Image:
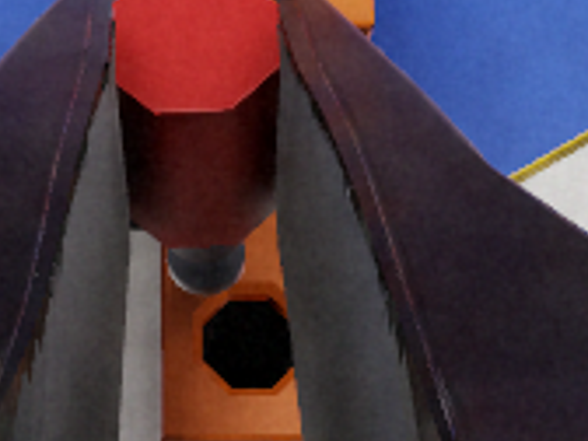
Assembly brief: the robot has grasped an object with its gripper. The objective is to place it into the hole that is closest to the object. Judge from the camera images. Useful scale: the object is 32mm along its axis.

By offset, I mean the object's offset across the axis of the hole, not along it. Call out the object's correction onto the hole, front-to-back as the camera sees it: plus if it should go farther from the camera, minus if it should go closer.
-3.0 mm
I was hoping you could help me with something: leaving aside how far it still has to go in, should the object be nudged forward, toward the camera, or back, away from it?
forward
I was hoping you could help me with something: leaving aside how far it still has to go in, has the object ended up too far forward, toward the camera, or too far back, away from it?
back
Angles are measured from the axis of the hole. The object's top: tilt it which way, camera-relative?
Toward the camera.
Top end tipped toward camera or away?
away
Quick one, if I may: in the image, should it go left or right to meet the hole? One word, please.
right
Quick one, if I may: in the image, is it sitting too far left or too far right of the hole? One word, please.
left
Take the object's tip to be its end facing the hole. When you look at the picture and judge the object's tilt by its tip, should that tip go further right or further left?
The tip should go further left.
